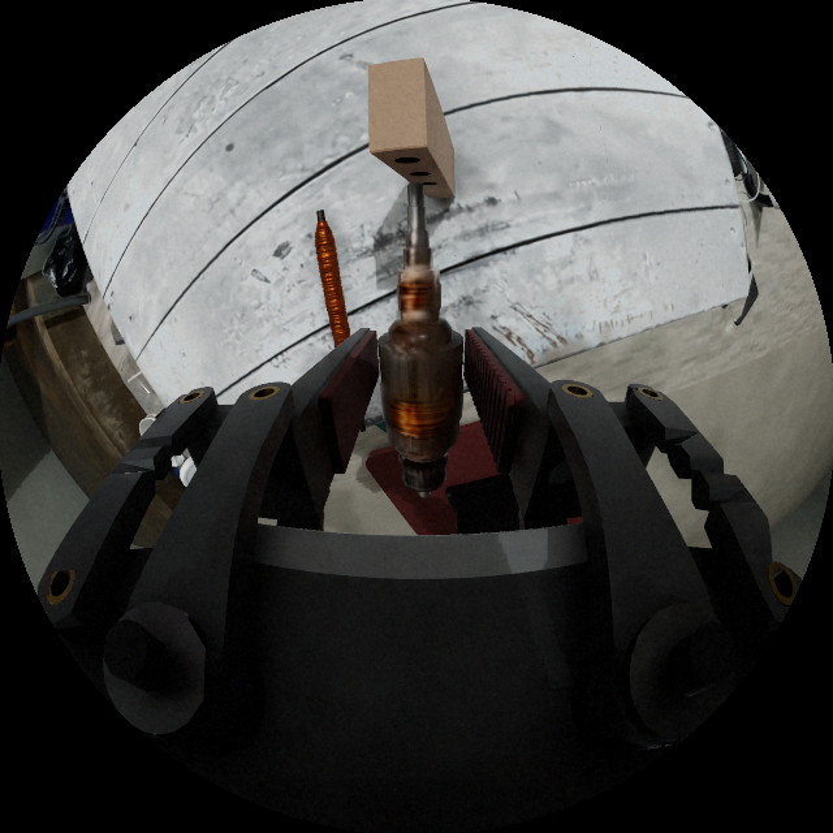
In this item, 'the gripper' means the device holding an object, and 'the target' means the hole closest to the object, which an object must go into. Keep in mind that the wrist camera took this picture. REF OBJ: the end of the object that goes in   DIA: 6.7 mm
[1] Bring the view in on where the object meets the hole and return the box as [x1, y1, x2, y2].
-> [340, 110, 480, 250]
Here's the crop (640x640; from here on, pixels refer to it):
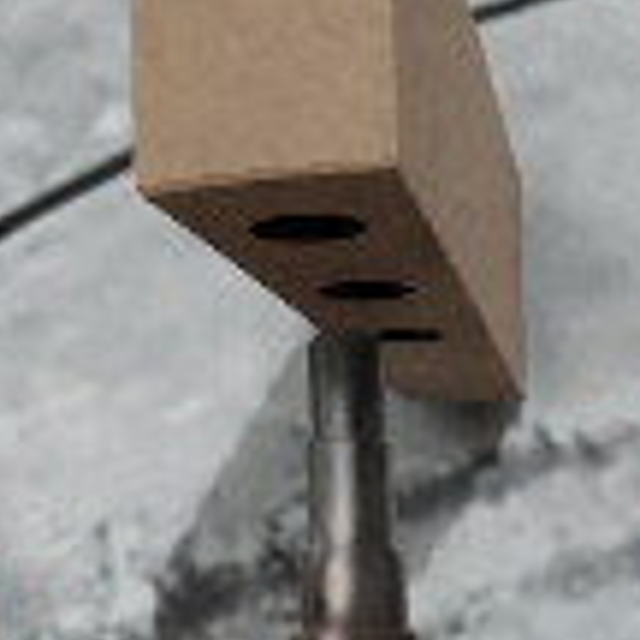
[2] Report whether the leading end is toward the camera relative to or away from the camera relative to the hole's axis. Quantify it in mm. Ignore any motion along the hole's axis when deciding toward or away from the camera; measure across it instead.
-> Hard to tell from this view: probably between 6.0 mm toward and 4.0 mm away. I'd look again from closer, or from another side.
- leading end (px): (345, 336)
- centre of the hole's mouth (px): (365, 290)
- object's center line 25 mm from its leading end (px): (355, 638)
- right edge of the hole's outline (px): (414, 290)
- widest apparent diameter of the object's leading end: 76 px
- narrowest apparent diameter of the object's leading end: 14 px
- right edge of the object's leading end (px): (383, 335)
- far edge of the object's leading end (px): (345, 343)
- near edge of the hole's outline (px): (365, 280)
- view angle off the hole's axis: 77°
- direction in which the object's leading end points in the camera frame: [-0.03, -0.83, -0.56]
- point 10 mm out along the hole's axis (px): (369, 404)
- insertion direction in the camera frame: [-0.03, -0.82, -0.57]
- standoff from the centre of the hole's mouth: 4.9 mm
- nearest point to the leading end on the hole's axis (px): (367, 345)
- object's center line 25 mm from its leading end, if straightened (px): (353, 638)
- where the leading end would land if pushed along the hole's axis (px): (343, 279)
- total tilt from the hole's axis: 1°
